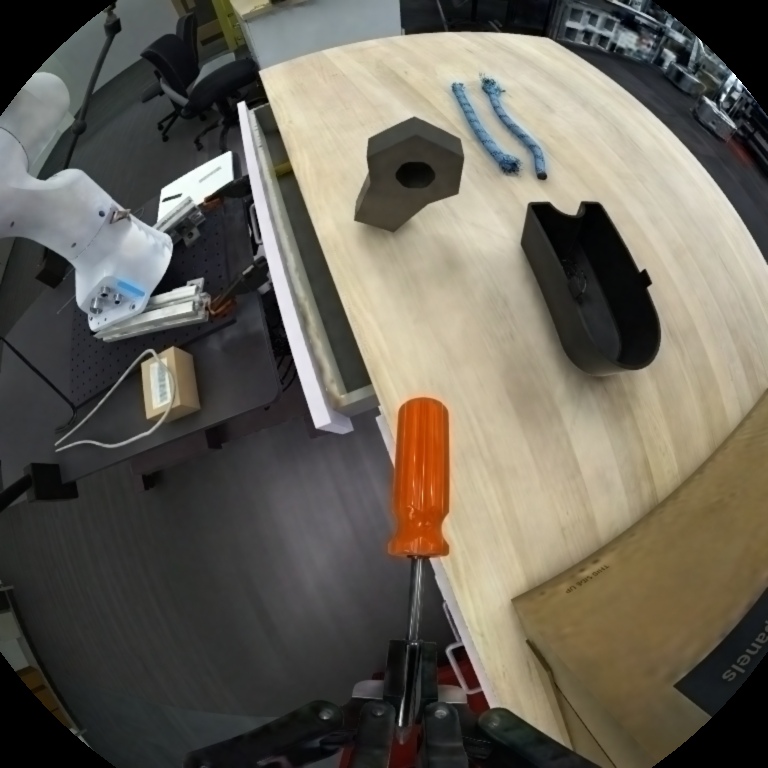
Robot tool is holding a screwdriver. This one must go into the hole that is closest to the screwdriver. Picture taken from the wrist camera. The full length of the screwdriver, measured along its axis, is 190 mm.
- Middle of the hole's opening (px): (415, 175)
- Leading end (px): (423, 406)
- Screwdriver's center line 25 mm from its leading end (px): (422, 445)
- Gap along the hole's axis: 192.2 mm
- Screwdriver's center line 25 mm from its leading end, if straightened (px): (422, 449)
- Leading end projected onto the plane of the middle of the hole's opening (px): (418, 172)

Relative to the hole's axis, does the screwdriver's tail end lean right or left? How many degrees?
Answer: 1° left

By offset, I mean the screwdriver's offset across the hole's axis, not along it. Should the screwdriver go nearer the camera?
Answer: No

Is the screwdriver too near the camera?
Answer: Yes

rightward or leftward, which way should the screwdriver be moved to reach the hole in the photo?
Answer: leftward

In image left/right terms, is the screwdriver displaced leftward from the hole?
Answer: No

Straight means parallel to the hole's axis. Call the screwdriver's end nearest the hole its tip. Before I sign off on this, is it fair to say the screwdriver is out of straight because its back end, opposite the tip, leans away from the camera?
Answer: No

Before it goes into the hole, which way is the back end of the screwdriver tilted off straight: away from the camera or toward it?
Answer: The back end is tilted 23° toward the camera.
